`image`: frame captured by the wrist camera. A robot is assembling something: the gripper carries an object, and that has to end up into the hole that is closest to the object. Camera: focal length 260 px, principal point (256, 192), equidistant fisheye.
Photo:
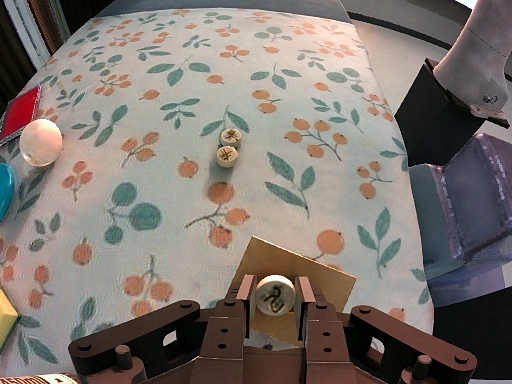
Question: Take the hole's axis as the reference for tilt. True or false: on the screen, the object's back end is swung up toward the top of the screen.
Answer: False

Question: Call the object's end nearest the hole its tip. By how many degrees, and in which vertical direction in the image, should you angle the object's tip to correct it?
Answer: 12.3° down

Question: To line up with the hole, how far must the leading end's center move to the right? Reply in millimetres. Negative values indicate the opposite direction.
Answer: +11

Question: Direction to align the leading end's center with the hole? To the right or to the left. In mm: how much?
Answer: right, 11 mm

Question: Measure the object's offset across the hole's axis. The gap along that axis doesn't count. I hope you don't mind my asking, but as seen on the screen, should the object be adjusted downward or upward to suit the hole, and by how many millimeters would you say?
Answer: Downward, 4 mm

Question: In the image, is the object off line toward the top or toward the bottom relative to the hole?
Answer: Toward the top
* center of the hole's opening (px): (292, 294)
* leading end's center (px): (275, 292)
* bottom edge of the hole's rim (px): (292, 314)
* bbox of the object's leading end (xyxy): [256, 274, 294, 309]
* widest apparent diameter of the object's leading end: 39 px
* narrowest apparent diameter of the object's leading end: 35 px
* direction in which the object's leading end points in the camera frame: [0.09, 0.00, 1.00]
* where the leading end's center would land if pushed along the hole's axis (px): (275, 288)
